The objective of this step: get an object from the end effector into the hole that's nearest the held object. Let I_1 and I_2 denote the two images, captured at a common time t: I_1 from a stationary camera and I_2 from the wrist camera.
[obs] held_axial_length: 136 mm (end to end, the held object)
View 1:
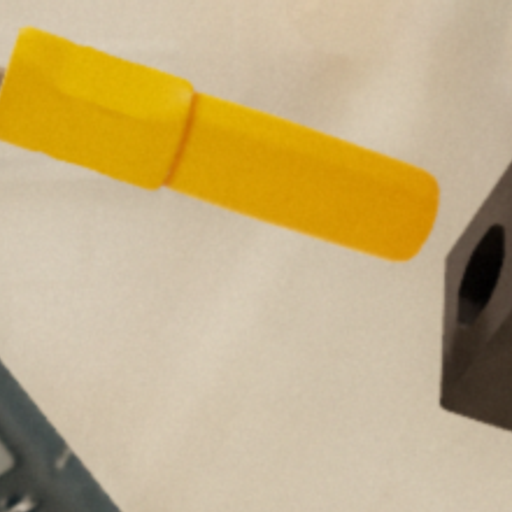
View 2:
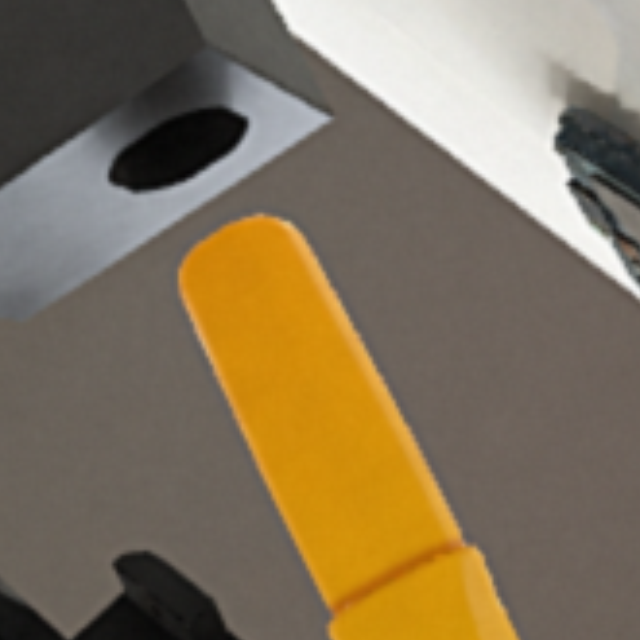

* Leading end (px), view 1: (426, 222)
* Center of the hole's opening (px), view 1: (480, 276)
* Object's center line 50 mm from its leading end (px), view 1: (13, 84)
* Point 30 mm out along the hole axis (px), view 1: (236, 194)
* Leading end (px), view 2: (229, 240)
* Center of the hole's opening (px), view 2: (179, 150)
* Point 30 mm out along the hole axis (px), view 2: (333, 481)
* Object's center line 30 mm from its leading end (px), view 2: (397, 574)
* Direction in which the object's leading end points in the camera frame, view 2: [-0.44, -0.80, 0.40]
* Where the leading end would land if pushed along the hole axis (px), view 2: (195, 168)
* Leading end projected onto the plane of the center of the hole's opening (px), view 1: (485, 242)
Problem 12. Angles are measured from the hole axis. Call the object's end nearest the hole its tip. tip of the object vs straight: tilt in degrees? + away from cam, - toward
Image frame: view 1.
-2°
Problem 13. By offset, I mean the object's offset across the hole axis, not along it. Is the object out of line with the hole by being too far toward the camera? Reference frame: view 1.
No
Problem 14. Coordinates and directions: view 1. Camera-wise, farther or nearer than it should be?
Farther
